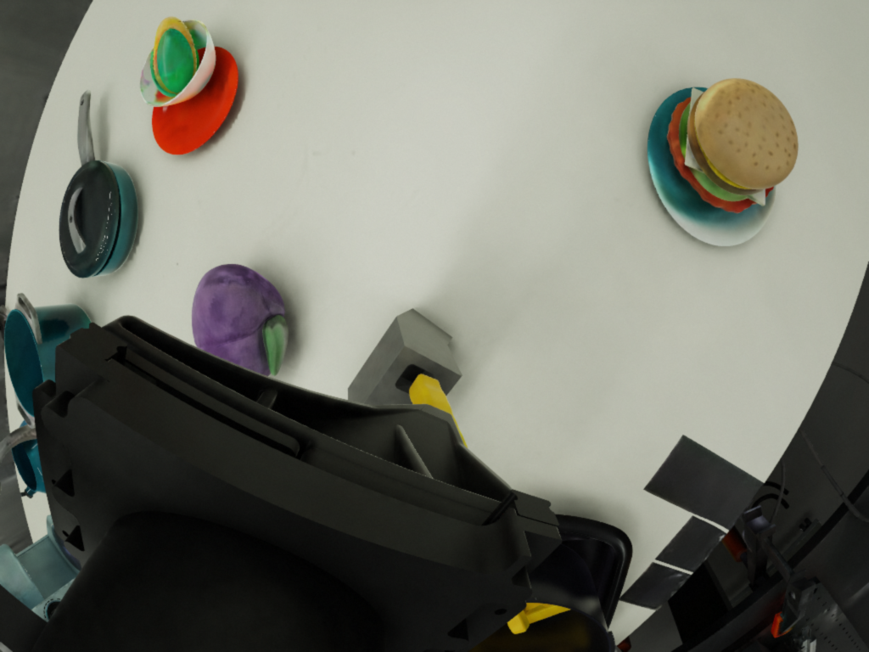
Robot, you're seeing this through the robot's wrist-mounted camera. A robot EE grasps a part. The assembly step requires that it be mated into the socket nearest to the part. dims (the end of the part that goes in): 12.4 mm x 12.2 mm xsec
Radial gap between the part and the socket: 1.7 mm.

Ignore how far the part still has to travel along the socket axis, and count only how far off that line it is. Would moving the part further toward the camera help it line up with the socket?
No

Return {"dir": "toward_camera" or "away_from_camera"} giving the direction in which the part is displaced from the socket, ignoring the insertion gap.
{"dir": "toward_camera"}

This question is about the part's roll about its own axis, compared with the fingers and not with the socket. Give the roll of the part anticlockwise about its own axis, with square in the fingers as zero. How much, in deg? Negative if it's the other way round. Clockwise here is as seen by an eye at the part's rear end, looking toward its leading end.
-2

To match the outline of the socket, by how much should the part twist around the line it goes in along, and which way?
Clockwise, 5°.

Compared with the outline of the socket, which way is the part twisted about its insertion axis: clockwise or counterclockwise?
It's twisted counterclockwise.

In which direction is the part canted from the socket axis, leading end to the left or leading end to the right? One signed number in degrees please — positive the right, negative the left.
-1

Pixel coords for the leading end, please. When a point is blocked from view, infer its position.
[423, 383]

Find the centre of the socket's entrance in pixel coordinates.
[414, 381]

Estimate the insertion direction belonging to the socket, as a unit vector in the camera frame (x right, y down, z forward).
[-0.19, -0.41, 0.89]

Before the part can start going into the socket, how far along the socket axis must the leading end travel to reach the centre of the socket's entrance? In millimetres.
7.2 mm

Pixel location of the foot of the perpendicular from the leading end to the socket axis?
[416, 388]

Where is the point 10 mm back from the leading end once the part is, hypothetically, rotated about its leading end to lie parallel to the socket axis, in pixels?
[426, 395]

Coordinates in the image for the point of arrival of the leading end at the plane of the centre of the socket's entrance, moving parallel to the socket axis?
[420, 376]
